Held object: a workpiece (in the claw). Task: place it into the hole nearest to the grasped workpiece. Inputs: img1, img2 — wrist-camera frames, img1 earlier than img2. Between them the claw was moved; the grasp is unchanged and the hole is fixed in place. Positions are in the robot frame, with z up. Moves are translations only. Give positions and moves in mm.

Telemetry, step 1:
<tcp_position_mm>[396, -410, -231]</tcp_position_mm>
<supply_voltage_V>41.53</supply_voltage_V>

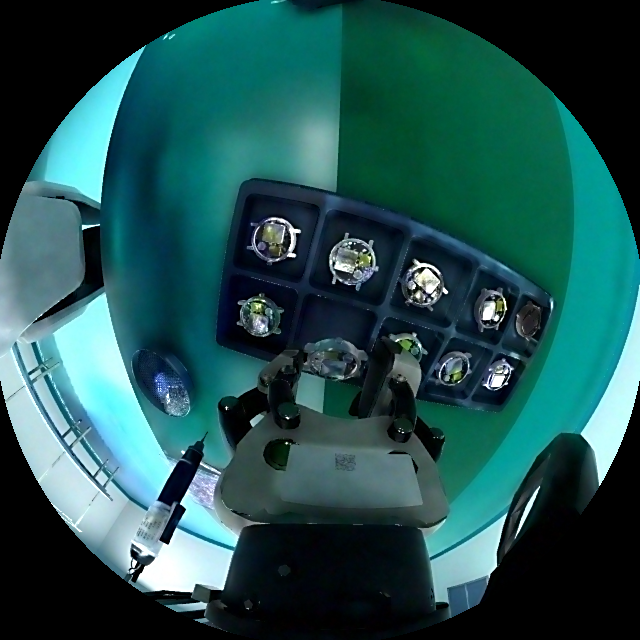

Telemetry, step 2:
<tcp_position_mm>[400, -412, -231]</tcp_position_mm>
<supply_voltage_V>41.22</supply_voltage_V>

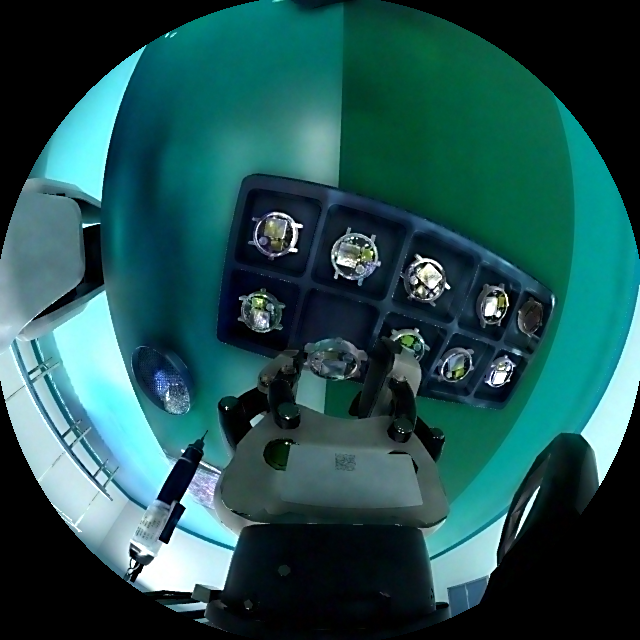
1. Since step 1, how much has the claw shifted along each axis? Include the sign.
[4, -2, 0]
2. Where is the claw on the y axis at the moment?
-412 mm
